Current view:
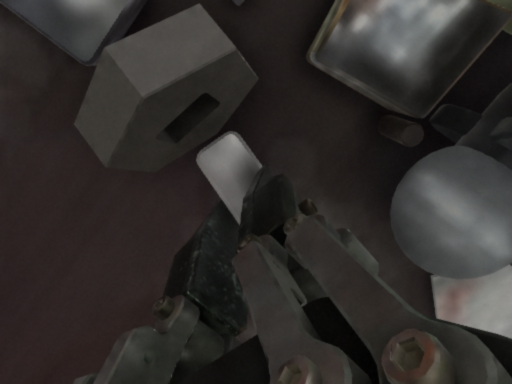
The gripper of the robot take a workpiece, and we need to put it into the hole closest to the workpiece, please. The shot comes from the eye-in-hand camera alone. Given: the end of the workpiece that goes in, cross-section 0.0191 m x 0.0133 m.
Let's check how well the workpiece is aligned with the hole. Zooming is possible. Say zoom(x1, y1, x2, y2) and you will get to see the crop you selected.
zoom(120, 60, 260, 200)
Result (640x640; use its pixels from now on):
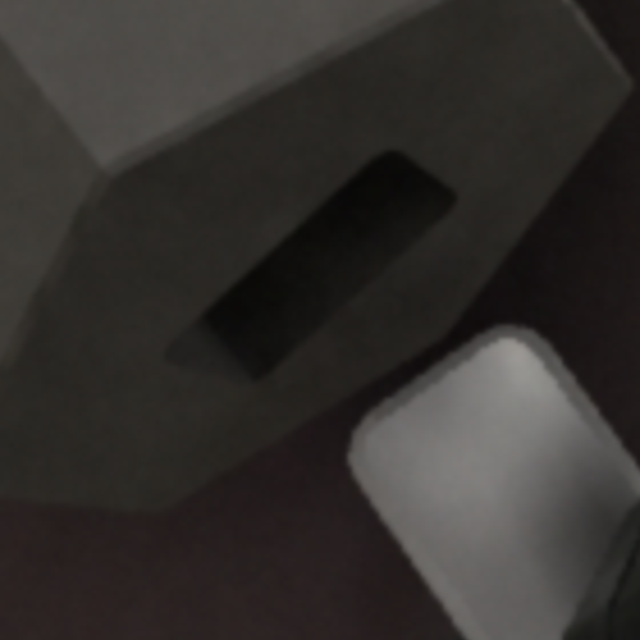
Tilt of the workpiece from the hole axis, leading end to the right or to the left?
right
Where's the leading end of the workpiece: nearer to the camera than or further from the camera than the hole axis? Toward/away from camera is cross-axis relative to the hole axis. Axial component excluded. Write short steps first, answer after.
Leading end at (431, 386), hole at (315, 274)
Gap along the axis ≈ 8.2 mm
Pushed straight in, it lands at (373, 312)
Its miss has a component of 64.7 px further from the camera
Scale that way ≈ 4.57 px/mm
Offset = 64.7 / 4.57 = 14.2 mm
Answer: further
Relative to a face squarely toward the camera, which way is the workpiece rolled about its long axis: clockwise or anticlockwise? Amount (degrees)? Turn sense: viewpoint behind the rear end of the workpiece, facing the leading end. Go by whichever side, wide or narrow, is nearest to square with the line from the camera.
3 degrees clockwise
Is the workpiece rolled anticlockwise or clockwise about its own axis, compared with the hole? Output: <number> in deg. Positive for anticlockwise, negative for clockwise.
-14
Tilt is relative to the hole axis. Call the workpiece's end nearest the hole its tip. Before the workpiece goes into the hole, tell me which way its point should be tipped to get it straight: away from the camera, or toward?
Away
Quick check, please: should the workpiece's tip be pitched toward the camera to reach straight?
No
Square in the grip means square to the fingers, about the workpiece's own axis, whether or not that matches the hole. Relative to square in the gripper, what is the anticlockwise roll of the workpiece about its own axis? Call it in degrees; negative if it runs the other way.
-21
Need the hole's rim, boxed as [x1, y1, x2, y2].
[152, 143, 464, 388]
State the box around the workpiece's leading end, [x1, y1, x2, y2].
[337, 308, 517, 458]
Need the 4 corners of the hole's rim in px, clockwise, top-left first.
(152, 358), (389, 143), (464, 198), (252, 388)
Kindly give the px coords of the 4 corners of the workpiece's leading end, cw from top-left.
(337, 427), (509, 308), (517, 349), (359, 458)
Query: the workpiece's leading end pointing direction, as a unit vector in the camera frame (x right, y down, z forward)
[-0.58, -0.81, 0.08]
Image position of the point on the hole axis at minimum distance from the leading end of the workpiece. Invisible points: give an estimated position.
(379, 356)
